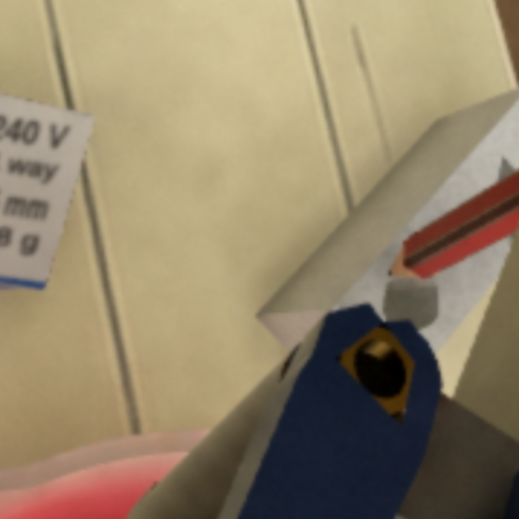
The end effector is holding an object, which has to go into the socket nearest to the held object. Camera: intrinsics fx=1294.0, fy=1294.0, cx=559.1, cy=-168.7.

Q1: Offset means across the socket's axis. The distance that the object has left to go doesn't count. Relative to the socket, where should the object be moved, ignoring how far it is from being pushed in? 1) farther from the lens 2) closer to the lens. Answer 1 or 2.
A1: 1
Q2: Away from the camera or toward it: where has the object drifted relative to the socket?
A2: Toward it
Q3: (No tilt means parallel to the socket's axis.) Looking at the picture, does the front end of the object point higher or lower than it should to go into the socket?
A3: lower
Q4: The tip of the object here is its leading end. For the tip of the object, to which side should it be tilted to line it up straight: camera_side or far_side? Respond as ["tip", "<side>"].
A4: ["tip", "far_side"]
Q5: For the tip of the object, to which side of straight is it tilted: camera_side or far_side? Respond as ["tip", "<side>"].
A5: ["tip", "camera_side"]
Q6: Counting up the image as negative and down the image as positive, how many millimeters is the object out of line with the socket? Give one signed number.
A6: -4.9 mm
